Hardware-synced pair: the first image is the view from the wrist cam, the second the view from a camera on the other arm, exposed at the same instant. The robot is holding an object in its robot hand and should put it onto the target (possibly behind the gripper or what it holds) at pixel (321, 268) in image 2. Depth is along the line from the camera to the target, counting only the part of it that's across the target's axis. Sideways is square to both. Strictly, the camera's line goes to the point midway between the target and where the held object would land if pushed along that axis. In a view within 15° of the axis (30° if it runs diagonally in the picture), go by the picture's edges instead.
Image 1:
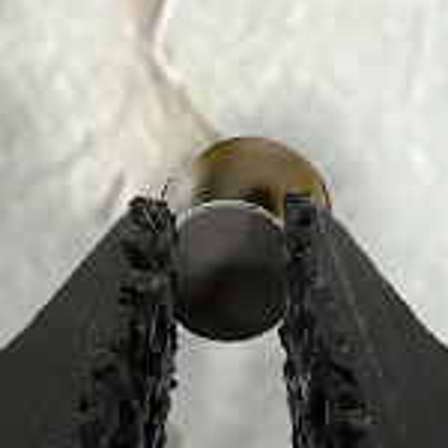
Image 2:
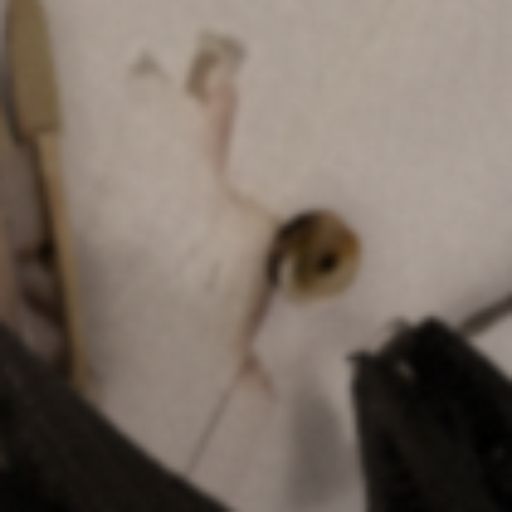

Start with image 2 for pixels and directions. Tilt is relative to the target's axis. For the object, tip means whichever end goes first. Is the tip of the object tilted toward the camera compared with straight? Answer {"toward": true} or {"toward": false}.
{"toward": true}

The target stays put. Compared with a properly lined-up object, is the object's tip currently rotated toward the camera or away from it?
The tip is rotated 19° toward the camera.

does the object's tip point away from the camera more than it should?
no

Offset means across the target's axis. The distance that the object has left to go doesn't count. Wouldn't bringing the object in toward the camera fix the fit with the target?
Yes

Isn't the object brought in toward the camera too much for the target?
No

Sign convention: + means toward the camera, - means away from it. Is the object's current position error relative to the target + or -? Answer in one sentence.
The error is -.

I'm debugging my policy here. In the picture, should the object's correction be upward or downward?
Upward

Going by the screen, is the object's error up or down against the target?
The error is down on the screen.

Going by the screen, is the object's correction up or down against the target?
The correction is up on the screen.
